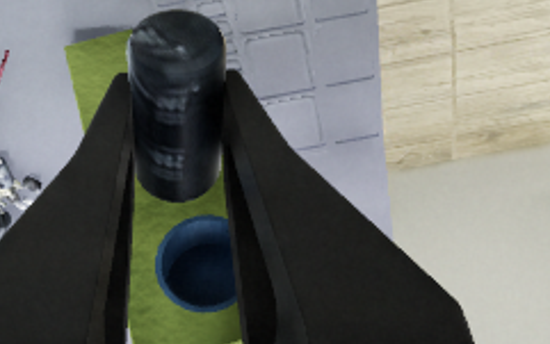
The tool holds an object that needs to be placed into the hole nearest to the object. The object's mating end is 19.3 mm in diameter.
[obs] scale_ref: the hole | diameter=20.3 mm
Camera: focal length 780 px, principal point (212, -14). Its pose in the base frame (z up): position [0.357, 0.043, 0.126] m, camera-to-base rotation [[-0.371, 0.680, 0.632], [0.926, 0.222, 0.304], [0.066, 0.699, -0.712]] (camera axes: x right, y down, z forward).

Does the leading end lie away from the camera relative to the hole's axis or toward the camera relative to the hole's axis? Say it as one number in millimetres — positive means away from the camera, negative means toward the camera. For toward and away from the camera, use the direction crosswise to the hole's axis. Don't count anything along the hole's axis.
14.4

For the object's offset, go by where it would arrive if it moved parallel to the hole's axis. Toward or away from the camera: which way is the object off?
Away from the camera

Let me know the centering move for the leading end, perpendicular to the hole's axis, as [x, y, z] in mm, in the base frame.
[-1.9, 4.1, 14.1]

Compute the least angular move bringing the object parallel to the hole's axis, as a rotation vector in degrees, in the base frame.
[-2, 5, 4]

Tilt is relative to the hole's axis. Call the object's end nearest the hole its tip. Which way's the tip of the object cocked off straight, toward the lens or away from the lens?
Toward

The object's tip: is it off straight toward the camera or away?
Toward, by 5°.

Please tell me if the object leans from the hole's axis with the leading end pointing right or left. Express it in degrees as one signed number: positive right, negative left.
-5

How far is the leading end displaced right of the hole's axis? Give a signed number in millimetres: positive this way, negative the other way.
-3.3

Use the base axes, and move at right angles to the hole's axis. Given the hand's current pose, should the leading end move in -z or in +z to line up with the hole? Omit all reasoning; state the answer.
+z
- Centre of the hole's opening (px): (205, 261)
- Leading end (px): (177, 170)
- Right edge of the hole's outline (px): (250, 254)
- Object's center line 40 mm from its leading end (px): (175, 40)
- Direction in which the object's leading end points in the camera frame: [-0.02, 0.77, 0.63]
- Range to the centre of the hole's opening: 18.5 cm
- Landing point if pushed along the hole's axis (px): (183, 206)
